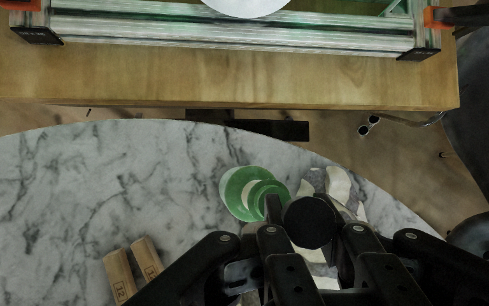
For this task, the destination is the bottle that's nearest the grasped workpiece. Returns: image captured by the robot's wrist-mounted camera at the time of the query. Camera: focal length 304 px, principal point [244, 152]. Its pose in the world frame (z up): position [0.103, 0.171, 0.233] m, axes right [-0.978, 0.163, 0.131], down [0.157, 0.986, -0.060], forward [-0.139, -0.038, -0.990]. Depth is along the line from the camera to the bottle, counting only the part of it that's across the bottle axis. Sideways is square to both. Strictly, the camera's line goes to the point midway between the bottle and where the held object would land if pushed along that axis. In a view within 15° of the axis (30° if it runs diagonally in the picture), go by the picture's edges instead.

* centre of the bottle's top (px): [275, 204]
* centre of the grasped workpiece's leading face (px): [303, 219]
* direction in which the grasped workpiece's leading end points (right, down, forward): [0.01, 0.11, 0.99]
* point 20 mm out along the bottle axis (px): [284, 208]
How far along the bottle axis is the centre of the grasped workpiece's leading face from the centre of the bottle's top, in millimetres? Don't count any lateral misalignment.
Hard to tell from nearly end-on: roughly 28 to 47 mm. A look from the side would help.
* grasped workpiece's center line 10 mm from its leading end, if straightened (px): [310, 223]
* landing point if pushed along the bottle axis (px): [285, 210]
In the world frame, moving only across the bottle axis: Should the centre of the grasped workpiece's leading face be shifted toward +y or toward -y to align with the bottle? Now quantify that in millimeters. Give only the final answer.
4.8 mm -y
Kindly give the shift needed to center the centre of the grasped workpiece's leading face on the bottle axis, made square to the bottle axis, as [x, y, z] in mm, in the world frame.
[4.9, -4.8, 0.0]
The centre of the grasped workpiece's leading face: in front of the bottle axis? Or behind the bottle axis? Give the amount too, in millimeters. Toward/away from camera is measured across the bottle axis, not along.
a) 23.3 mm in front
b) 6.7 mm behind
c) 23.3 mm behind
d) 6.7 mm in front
b
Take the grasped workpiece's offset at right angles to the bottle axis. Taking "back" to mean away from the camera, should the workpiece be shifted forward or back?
forward
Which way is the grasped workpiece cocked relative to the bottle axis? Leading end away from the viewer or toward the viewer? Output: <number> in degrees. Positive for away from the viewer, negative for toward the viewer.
8
